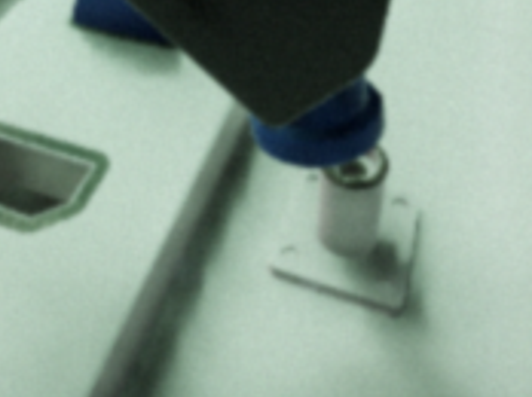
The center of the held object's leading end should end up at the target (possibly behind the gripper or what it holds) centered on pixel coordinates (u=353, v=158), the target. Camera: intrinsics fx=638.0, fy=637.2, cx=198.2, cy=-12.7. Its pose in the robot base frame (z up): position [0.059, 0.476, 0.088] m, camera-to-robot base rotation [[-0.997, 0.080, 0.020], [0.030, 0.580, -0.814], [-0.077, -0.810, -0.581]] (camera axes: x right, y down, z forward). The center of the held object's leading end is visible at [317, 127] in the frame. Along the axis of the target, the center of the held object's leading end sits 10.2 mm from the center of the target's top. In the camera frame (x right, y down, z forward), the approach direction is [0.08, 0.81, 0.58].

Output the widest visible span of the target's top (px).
71 px

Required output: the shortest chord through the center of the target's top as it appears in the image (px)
53 px

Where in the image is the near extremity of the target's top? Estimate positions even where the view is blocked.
[352, 186]

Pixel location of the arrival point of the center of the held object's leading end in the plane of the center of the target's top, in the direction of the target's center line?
[314, 185]

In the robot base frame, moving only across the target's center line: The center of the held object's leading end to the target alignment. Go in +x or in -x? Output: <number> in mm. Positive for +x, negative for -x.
-5.4

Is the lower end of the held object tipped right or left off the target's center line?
Right

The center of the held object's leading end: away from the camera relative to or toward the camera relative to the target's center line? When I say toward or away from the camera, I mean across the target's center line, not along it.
Toward

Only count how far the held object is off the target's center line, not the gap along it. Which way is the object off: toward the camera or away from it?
Toward the camera, 4.9 mm.

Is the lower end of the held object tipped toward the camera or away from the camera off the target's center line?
Toward

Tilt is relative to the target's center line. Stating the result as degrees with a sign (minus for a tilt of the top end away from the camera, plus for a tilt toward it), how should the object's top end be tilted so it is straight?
+11.4°

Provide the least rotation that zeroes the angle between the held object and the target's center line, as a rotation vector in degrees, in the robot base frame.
[-13, -5, 0]

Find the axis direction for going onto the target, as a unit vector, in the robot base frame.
[0.00, 0.00, -1.00]
